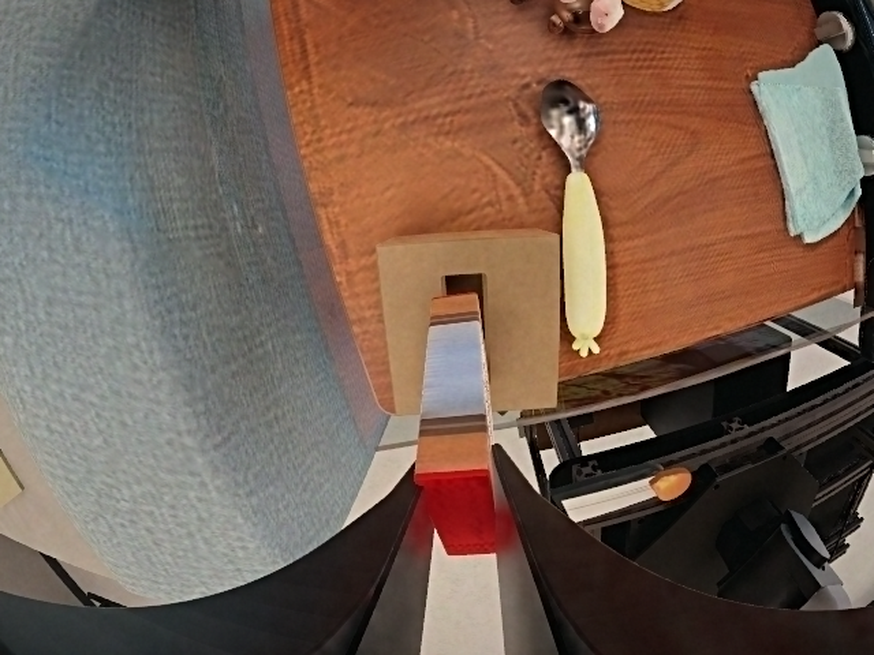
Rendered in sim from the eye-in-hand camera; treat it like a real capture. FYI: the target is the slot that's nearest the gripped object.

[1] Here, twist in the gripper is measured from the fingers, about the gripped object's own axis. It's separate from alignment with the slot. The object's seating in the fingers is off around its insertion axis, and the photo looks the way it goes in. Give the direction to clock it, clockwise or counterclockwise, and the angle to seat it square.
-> clockwise, 7°
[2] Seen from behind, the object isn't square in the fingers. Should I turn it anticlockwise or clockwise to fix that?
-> clockwise
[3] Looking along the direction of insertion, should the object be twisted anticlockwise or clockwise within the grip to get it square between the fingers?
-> clockwise
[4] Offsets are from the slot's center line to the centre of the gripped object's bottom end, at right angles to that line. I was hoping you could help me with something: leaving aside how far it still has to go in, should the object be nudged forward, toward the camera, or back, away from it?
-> forward
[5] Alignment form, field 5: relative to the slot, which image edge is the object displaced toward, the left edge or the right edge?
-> Left edge
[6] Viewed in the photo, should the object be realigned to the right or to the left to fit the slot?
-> Right
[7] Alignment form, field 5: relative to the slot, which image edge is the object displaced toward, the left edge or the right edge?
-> Left edge
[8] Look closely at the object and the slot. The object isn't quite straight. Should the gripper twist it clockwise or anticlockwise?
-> clockwise
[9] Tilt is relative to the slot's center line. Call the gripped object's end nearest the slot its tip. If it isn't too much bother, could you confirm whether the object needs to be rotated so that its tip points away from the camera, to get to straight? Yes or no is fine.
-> Yes
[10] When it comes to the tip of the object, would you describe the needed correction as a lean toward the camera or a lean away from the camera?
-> Away
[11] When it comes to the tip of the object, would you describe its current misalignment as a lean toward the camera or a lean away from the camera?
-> Toward
